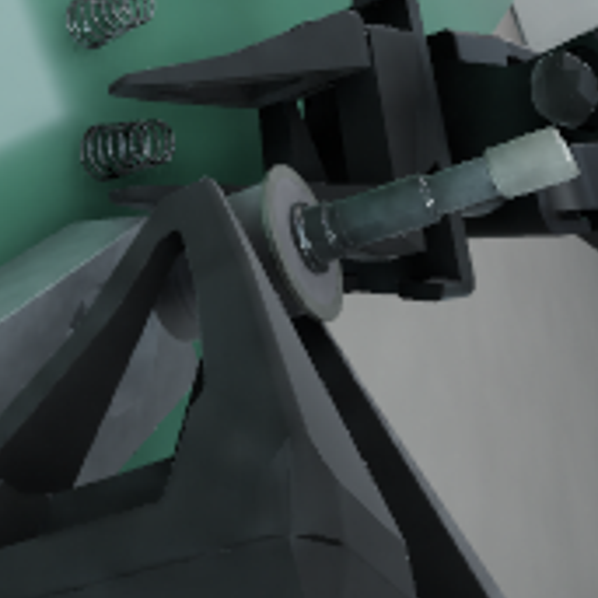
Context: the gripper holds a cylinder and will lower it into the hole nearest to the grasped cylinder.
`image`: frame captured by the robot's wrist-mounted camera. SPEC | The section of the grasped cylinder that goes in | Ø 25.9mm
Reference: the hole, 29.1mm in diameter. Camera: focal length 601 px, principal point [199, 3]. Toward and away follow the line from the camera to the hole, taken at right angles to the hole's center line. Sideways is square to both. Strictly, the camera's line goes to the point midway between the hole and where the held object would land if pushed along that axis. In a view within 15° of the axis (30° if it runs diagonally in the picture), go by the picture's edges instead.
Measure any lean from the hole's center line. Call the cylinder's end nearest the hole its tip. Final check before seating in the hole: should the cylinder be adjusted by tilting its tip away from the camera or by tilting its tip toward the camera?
It should be adjusted by tilting its tip 7.0° away from the camera.
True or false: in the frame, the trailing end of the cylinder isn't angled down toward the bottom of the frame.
True
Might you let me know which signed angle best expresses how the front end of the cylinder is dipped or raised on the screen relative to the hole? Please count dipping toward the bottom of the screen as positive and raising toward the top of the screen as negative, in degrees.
+14.3°
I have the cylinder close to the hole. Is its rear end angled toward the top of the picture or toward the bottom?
Top
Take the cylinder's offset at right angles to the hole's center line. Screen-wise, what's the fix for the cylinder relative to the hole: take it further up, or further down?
Take it further down on the screen.
